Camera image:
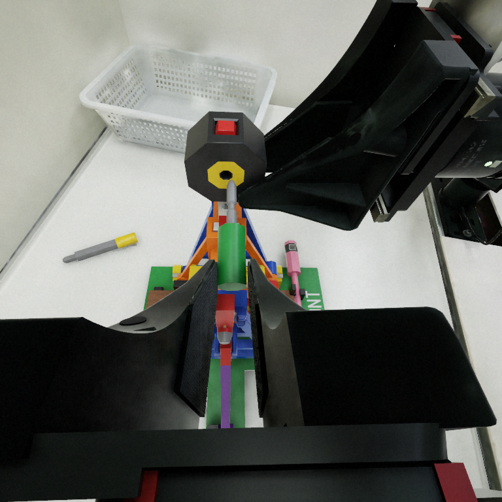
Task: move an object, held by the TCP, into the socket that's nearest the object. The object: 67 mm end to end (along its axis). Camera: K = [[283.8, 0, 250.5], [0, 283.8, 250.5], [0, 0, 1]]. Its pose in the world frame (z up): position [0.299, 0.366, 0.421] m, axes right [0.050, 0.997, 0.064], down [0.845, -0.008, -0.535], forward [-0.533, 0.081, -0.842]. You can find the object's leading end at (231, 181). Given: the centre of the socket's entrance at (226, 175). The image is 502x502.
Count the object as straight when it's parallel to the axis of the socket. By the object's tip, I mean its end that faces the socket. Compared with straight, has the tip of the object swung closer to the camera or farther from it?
closer
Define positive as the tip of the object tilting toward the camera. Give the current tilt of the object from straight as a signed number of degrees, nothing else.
7.8
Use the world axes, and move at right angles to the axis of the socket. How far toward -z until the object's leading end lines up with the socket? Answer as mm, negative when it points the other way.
-1
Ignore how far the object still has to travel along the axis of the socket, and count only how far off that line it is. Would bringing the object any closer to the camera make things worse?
No
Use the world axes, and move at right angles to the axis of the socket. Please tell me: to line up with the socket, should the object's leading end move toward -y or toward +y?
-y
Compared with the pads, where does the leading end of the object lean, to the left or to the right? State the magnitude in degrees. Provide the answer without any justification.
0.0°
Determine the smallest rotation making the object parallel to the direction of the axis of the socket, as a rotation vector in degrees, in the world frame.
[0, -8, 0]
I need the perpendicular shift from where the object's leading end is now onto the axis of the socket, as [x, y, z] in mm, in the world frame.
[0.0, -3.3, 1.5]
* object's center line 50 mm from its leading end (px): (231, 256)
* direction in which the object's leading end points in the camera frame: [-0.03, -0.92, 0.40]
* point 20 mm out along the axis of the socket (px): (226, 200)
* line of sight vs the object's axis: 52.7°
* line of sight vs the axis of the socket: 43.9°
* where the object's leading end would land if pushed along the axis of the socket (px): (231, 177)
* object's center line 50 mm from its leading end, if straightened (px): (232, 250)
